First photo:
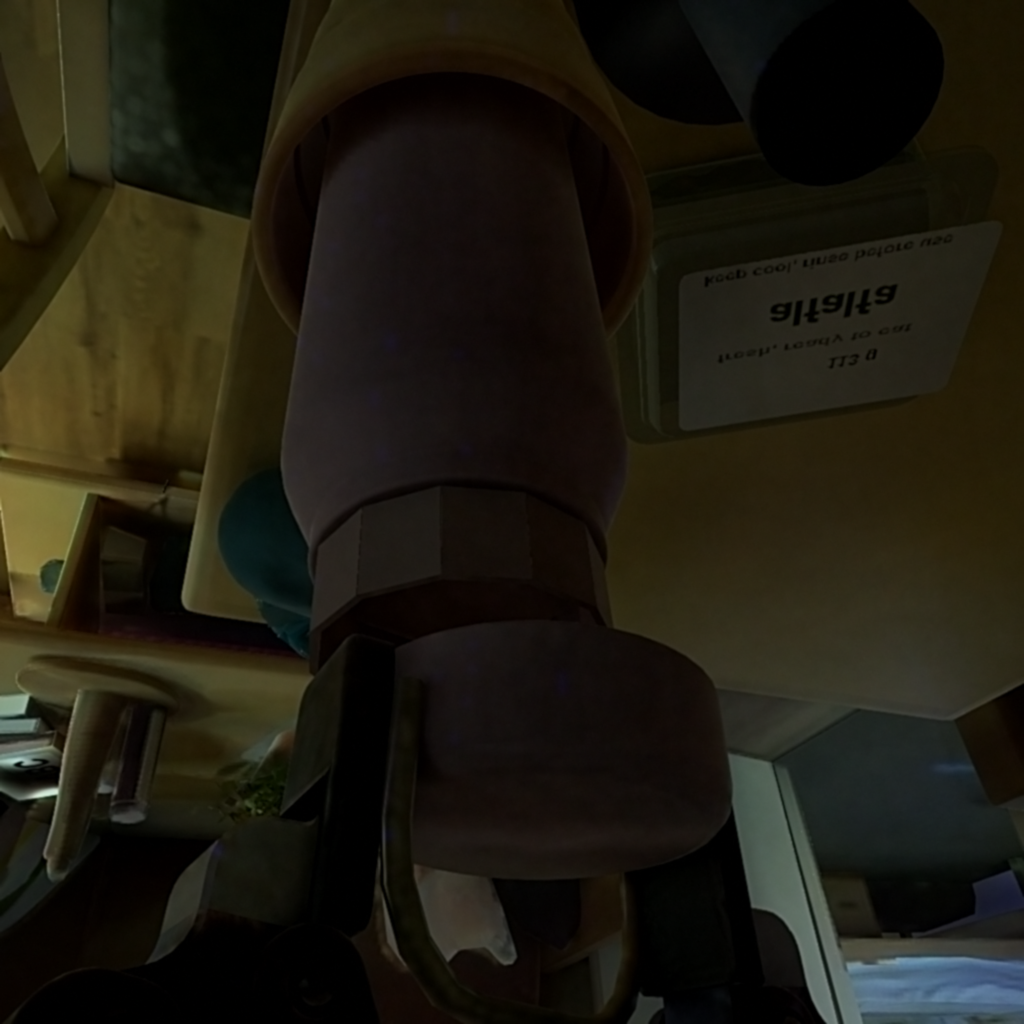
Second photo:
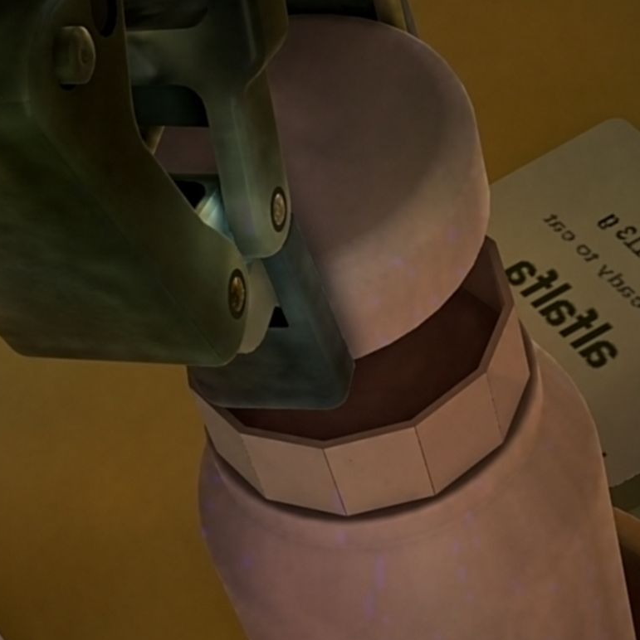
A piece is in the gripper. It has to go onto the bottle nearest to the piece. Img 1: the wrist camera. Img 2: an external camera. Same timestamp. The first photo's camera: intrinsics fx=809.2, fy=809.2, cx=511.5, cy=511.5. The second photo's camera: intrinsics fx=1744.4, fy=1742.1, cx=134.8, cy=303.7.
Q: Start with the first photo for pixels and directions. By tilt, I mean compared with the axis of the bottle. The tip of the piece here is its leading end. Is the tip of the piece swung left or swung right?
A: It's swung right.

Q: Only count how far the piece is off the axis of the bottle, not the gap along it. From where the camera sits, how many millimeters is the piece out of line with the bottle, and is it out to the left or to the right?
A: 11.6 mm, to the right

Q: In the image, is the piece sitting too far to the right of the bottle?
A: Yes

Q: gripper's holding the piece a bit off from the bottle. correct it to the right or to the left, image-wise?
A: to the left
